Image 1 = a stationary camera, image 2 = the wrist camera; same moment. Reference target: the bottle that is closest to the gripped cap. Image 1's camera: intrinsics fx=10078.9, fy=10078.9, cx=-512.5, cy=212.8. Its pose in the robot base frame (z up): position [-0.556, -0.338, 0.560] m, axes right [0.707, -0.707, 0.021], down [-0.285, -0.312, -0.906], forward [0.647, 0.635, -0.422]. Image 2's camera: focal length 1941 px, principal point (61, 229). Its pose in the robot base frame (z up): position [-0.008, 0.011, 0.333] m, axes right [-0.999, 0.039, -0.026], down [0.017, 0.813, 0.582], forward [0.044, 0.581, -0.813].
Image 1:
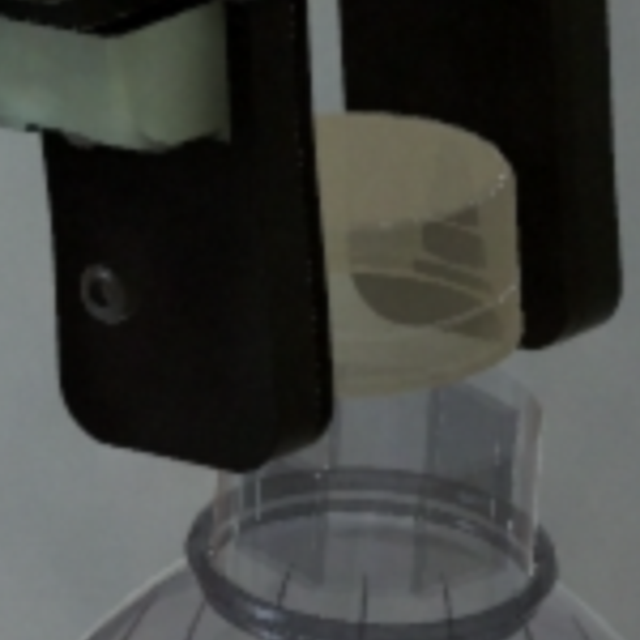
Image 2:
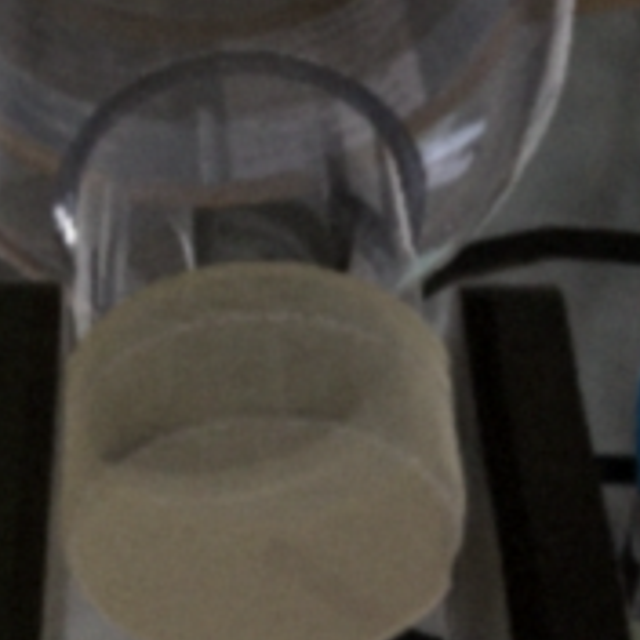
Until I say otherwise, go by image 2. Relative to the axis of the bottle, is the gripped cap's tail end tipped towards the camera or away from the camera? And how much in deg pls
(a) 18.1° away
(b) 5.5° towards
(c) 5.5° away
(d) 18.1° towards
c
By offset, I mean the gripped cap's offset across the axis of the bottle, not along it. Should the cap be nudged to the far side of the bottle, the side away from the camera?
No
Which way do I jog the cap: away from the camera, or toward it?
toward
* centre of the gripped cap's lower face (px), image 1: (340, 331)
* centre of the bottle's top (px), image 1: (380, 424)
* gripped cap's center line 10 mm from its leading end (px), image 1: (339, 208)
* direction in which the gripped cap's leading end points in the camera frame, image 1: [0.04, 0.94, 0.35]
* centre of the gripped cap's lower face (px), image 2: (256, 406)
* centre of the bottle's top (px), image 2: (246, 303)
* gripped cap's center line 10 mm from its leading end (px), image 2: (262, 516)
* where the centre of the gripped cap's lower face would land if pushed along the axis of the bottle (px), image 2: (251, 347)
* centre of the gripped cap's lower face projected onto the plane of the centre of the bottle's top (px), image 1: (335, 408)
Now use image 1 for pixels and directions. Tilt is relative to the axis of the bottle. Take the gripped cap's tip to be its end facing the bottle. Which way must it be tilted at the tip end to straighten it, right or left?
left
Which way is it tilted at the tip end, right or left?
right
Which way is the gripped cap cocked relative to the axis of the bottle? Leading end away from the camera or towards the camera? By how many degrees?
towards, 4.0°
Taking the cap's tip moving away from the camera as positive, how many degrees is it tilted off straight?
-4.0°
